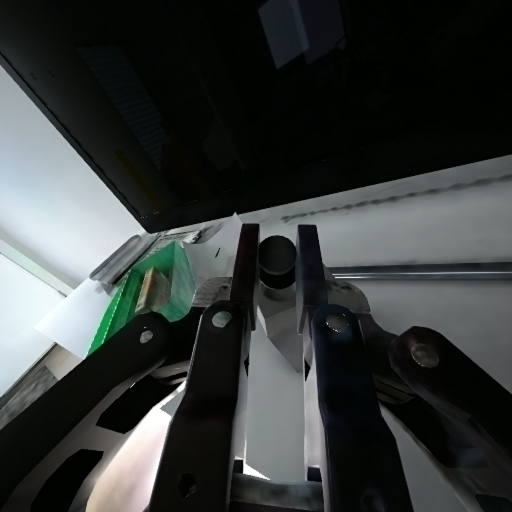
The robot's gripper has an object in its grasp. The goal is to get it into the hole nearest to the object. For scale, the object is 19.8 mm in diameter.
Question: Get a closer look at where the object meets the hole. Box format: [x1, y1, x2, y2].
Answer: [190, 180, 380, 370]
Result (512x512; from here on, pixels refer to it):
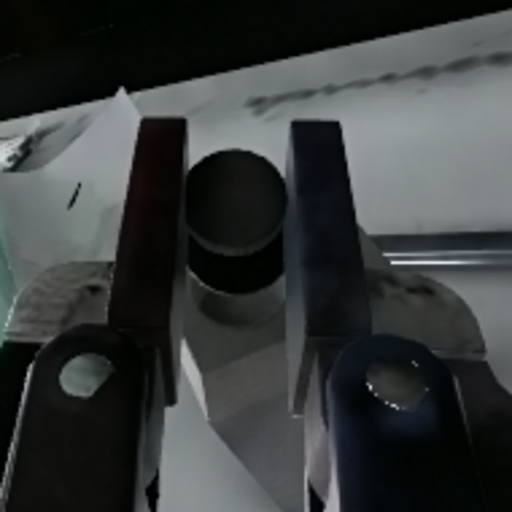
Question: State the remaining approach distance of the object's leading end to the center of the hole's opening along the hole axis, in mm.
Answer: 29 mm
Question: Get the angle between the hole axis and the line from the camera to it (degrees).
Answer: 34.0°
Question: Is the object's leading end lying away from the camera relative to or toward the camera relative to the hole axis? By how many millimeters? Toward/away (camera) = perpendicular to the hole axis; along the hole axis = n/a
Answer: toward, 10 mm
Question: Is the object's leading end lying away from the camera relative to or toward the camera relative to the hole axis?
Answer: toward
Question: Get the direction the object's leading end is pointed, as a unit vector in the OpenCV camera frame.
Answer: [0.12, 0.39, 0.91]
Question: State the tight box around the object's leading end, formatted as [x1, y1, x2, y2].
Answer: [181, 193, 293, 298]
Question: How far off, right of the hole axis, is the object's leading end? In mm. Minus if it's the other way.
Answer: 0
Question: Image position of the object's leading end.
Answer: (236, 243)
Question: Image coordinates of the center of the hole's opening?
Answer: (238, 285)
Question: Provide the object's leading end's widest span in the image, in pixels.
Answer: 111 px
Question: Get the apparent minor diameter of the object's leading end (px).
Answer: 104 px
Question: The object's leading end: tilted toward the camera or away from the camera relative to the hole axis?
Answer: away
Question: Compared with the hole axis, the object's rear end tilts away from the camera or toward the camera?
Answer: toward
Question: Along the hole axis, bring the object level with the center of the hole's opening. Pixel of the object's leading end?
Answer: (241, 325)
